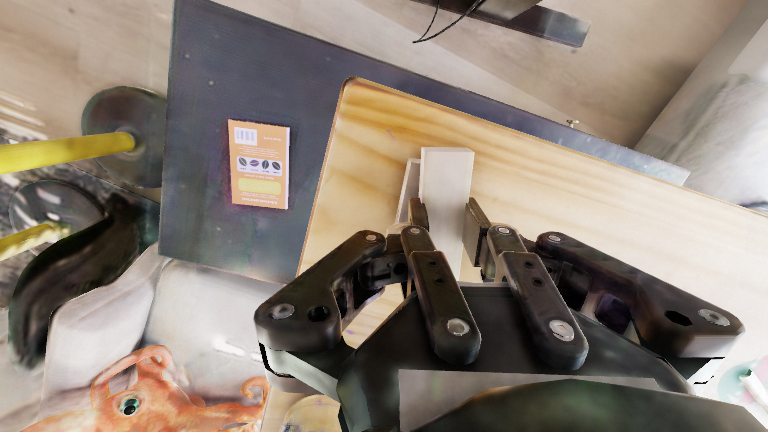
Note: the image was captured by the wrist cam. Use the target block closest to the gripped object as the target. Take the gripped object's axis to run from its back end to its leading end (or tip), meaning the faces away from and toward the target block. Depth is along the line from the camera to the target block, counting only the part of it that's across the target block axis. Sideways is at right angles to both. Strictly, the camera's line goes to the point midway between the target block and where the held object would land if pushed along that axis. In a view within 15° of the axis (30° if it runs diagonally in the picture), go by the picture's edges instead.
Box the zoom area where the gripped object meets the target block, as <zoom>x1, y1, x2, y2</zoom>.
<zoom>310, 70, 580, 340</zoom>
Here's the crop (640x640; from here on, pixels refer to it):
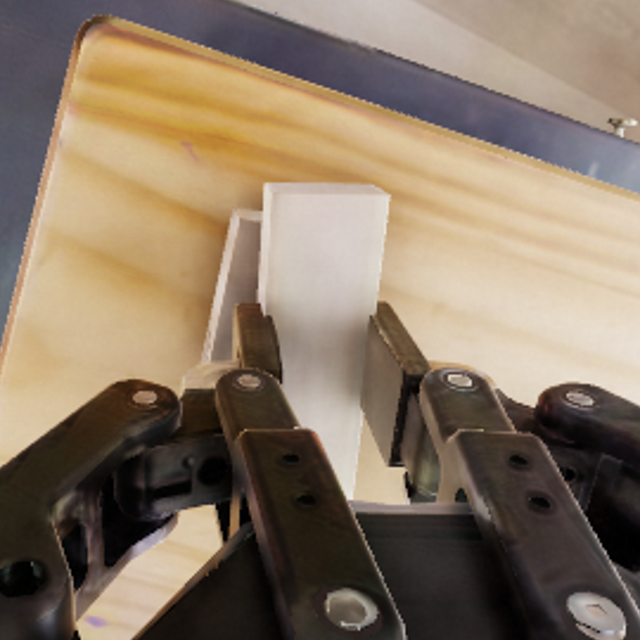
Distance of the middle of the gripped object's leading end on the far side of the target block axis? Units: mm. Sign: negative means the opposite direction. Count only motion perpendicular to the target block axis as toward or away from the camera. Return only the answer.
-4
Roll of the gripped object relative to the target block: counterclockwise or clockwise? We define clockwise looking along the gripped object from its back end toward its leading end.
counterclockwise
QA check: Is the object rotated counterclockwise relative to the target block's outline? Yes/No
Yes
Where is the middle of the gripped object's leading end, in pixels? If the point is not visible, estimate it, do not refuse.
(305, 338)
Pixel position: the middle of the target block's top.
(256, 373)
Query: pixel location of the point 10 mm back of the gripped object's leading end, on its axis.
(311, 353)
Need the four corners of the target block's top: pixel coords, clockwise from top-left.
(238, 216), (343, 234), (271, 508), (179, 495)
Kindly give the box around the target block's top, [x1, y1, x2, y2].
[179, 216, 343, 508]
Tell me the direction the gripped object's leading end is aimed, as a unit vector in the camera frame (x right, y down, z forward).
[0.01, -0.36, 0.93]
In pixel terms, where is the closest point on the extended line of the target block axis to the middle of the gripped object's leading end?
(256, 375)
